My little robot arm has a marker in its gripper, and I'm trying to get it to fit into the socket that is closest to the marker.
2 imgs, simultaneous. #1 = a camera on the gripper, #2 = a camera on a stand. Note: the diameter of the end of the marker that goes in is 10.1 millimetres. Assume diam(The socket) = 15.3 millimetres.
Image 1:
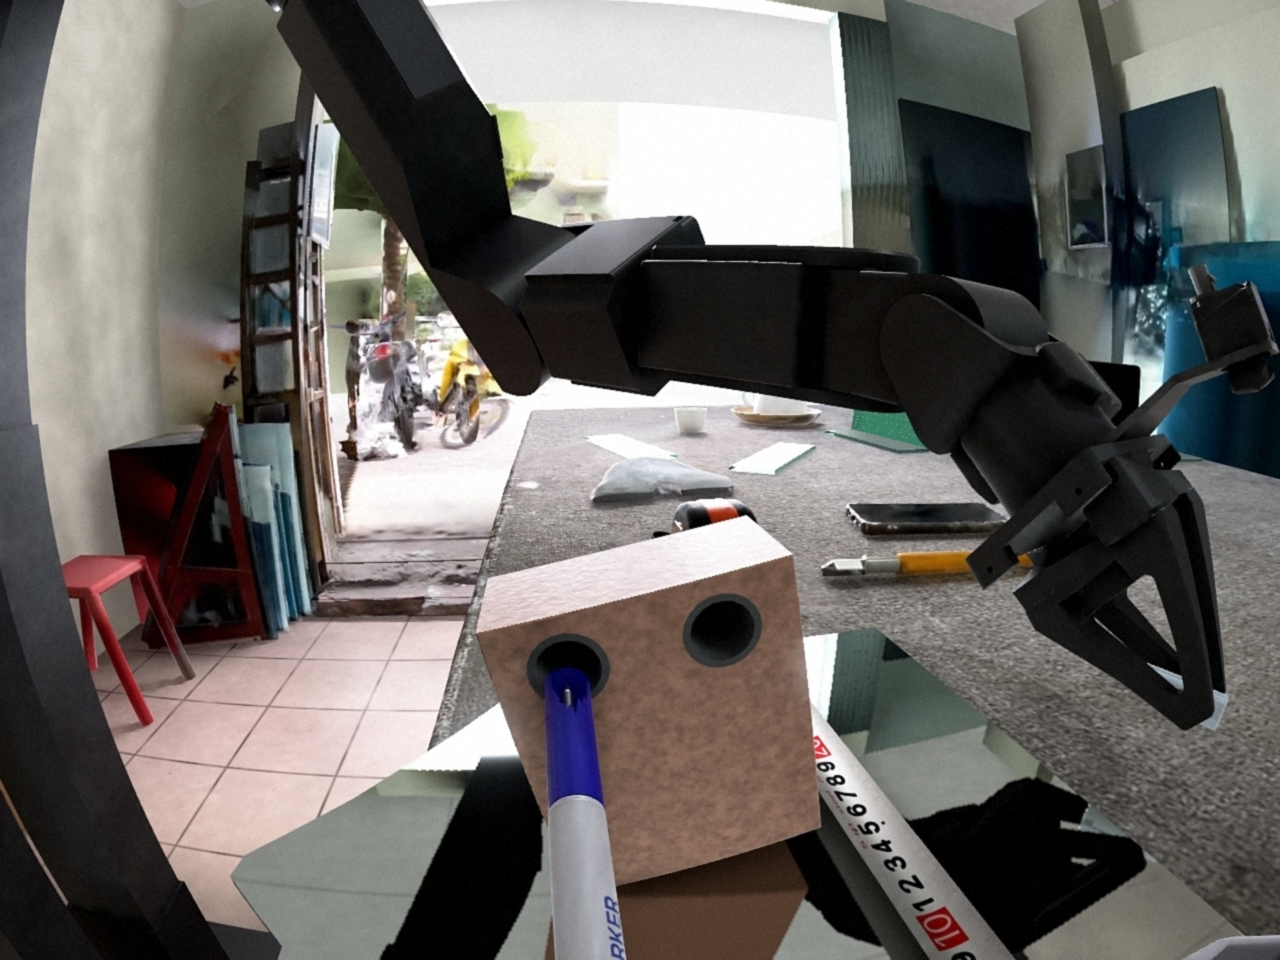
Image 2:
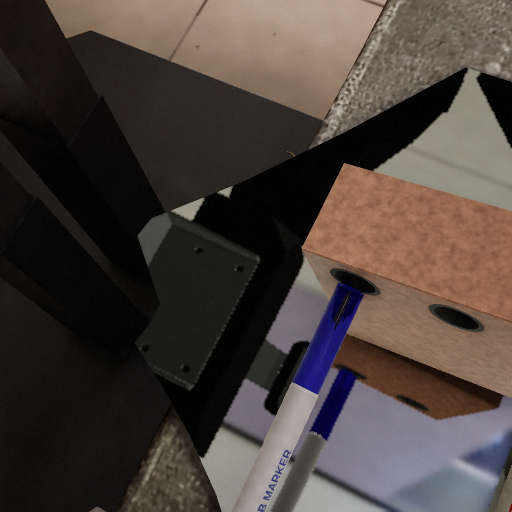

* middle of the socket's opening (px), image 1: (568, 670)
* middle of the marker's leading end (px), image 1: (567, 684)
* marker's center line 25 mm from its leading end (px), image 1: (572, 761)
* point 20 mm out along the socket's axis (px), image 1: (572, 717)
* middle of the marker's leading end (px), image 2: (351, 288)
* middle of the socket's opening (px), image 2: (354, 282)
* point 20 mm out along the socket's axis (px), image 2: (331, 332)
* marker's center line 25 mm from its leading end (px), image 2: (321, 353)
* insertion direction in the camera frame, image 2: [0.44, -0.86, 0.27]
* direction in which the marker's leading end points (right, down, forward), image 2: [0.43, -0.89, 0.12]
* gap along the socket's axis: 2 mm
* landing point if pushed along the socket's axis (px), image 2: (353, 283)
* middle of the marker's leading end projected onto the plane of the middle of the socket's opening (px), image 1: (566, 679)
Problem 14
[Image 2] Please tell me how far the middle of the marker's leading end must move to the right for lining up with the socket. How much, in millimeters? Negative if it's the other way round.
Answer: 0
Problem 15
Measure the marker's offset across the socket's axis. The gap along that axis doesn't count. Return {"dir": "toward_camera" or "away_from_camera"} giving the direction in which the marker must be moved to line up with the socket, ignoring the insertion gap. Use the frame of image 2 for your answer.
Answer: {"dir": "toward_camera"}
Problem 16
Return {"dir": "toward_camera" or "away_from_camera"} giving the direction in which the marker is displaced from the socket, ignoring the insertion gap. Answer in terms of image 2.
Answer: {"dir": "away_from_camera"}
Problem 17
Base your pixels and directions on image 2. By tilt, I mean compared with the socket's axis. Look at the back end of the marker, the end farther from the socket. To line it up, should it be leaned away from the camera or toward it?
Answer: Toward it
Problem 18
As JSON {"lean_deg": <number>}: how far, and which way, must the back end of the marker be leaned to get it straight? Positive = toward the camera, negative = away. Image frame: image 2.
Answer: {"lean_deg": 8}
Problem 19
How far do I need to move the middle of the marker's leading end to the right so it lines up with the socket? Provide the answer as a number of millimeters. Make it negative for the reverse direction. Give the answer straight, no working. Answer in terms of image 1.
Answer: +1
